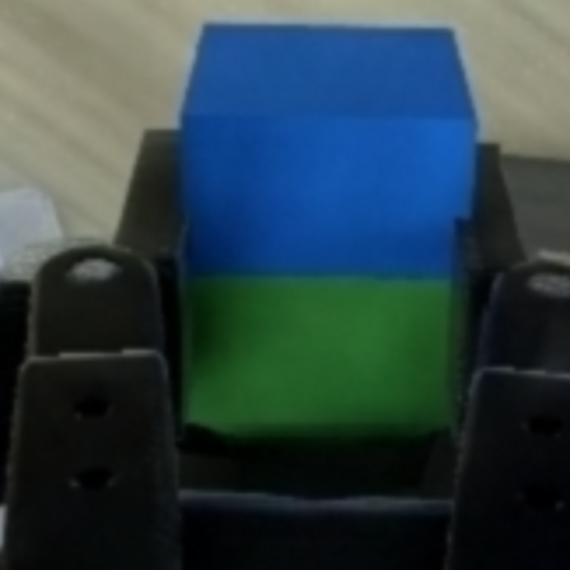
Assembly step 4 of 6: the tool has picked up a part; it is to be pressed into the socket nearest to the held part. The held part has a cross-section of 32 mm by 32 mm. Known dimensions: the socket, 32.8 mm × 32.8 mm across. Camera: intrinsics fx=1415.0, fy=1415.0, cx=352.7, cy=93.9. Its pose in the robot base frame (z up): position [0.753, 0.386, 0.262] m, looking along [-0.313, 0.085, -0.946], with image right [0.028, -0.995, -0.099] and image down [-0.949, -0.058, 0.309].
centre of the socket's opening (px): (317, 399)
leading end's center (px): (321, 386)
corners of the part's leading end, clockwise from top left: (223, 331), (419, 334), (433, 449), (208, 446)
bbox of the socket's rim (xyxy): [154, 326, 461, 488]
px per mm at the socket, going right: 7.7
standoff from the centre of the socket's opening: 3.0 mm
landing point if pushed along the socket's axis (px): (320, 406)
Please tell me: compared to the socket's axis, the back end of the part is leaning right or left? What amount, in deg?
0°
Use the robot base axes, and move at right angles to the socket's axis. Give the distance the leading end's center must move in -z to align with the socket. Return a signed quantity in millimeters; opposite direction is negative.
1.8
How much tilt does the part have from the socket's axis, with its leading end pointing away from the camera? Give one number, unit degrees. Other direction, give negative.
2
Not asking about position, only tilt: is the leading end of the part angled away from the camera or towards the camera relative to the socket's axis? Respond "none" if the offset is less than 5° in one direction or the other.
none
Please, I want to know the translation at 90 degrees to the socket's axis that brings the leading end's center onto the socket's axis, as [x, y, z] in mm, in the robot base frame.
[0.0, 0.6, -1.8]
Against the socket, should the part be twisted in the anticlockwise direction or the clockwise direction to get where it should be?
clockwise
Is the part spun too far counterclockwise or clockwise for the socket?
Counterclockwise
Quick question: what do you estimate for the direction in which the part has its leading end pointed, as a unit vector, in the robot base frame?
[-1.00, 0.01, -0.04]
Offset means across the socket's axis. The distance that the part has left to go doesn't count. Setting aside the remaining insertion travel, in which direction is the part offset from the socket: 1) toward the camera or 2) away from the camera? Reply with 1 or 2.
1
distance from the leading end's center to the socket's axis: 1.9 mm
